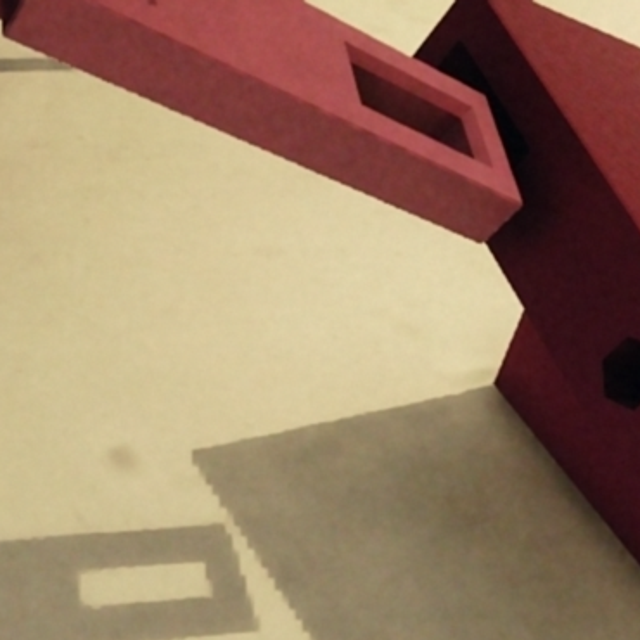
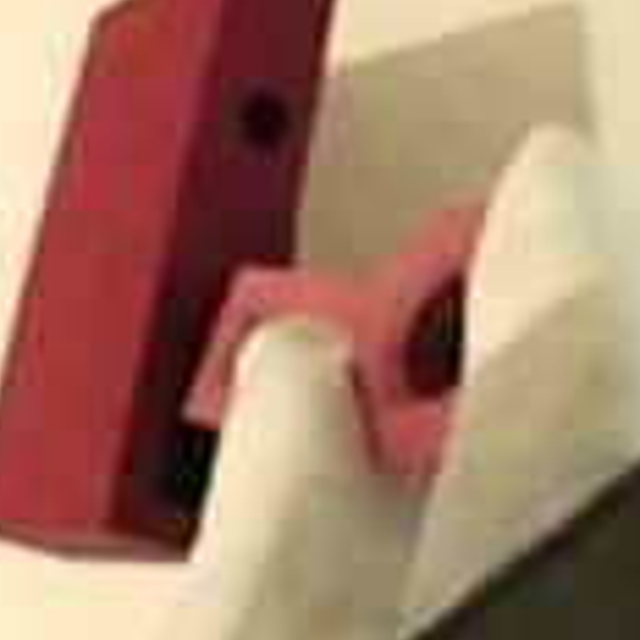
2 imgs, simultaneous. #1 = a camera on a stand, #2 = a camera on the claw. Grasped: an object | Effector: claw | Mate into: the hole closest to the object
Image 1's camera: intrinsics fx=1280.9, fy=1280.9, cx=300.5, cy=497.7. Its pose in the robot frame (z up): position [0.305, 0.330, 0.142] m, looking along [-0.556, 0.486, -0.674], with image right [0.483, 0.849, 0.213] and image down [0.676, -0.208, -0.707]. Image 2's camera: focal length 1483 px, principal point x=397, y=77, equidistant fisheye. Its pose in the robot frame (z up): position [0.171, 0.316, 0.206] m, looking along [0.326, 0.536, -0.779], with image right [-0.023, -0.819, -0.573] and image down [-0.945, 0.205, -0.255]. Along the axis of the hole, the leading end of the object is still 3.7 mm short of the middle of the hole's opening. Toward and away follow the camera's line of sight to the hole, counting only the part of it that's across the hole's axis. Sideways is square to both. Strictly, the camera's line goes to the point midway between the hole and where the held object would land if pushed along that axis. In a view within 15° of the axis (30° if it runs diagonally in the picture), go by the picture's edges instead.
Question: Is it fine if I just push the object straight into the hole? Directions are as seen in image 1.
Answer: No. Tilt the object's tail end 8° down in the image and 11° towards the camera, pivoting on its leading end. Roll it 4° counterclockwise, as seen from its tail end. Move the object 0.006 m up in the image and 0.008 m away from the camera. Then guide it straight in.
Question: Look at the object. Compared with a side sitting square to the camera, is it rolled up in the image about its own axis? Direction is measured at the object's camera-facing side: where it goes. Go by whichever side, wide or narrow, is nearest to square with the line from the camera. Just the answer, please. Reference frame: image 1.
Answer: No
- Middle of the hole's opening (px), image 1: x=472, y=118
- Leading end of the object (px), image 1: x=483, y=169
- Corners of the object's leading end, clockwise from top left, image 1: x=486, y=94, x=524, y=205, x=481, y=246, x=446, y=136
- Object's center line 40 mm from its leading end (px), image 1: x=218, y=41
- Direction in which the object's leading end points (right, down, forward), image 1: [0.80, 0.20, 0.56]
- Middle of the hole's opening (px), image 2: x=202, y=428
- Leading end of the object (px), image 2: x=236, y=352
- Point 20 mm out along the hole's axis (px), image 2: x=291, y=414
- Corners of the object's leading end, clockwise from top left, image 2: x=239, y=266, x=289, y=290, x=233, y=436, x=181, y=415
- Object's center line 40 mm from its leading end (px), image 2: x=416, y=385
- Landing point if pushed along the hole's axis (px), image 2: x=220, y=355
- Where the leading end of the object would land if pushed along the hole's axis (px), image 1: x=502, y=174
